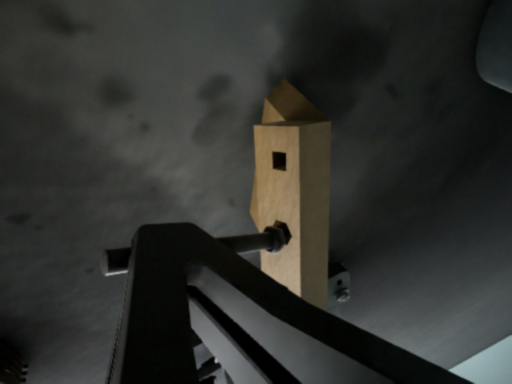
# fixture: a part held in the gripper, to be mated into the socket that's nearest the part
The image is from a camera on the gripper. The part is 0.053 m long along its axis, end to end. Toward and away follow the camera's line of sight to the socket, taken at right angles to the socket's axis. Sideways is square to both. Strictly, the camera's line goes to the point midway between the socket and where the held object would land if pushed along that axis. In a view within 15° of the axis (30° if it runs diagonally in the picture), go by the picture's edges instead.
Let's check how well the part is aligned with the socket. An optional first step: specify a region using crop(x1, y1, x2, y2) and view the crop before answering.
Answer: crop(180, 170, 370, 360)
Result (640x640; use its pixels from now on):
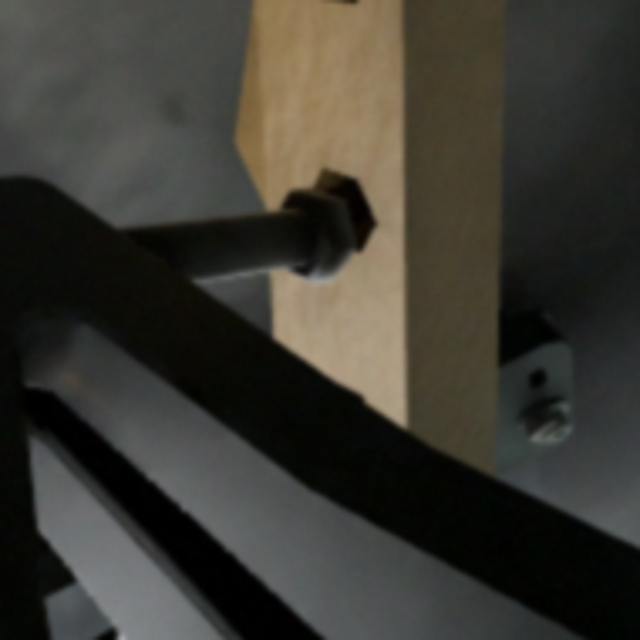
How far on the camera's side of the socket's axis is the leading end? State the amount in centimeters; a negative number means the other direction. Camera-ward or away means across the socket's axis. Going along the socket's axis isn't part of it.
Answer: 0.93
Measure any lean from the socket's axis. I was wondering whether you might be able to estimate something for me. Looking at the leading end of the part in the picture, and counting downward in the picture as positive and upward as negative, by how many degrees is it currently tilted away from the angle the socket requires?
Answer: +13°
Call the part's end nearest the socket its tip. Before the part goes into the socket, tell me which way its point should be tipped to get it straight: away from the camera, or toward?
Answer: Toward
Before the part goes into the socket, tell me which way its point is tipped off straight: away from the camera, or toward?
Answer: Away
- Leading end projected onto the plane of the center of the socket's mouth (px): (399, 195)
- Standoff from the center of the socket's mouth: 1.15 cm
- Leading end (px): (326, 232)
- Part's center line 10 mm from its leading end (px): (252, 242)
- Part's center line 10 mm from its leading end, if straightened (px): (253, 270)
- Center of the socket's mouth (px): (341, 211)
